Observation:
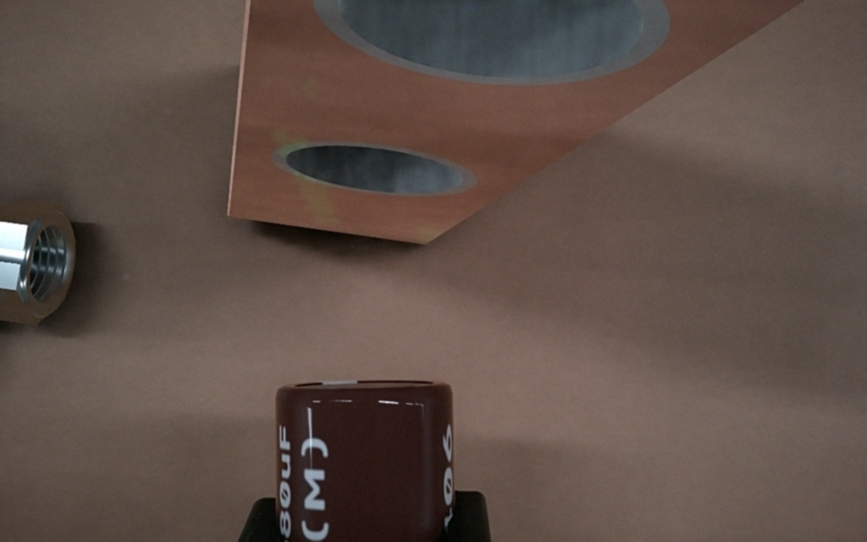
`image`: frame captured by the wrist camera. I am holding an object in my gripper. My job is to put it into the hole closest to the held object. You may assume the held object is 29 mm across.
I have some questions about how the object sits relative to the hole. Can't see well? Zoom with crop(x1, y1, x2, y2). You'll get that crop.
crop(130, 2, 670, 542)
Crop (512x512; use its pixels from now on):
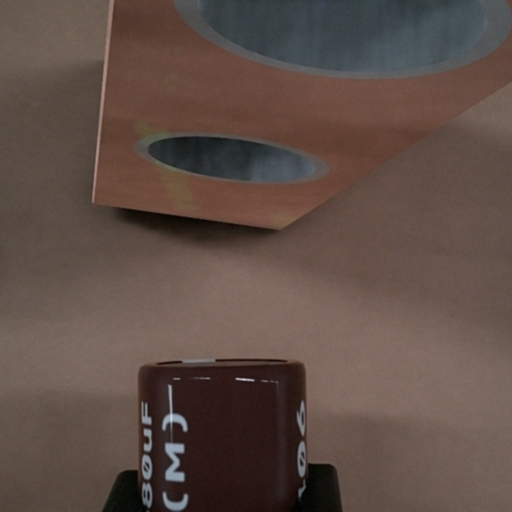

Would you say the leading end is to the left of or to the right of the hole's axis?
Right

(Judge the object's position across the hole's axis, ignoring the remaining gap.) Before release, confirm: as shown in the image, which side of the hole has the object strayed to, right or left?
Right

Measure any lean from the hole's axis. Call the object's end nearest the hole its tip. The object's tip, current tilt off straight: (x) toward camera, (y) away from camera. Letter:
x

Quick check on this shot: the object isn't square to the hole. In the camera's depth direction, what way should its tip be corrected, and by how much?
Away from the camera, 4°

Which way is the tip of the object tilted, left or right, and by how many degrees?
Left, 7 degrees

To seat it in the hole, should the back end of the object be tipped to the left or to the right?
left
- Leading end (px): (222, 361)
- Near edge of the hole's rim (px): (233, 138)
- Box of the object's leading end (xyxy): [138, 357, 305, 366]
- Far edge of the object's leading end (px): (221, 358)
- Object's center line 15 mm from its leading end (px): (223, 449)
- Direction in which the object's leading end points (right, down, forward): [-0.02, -1.00, 0.07]
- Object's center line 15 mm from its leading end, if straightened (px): (212, 449)
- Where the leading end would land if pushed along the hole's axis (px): (244, 161)
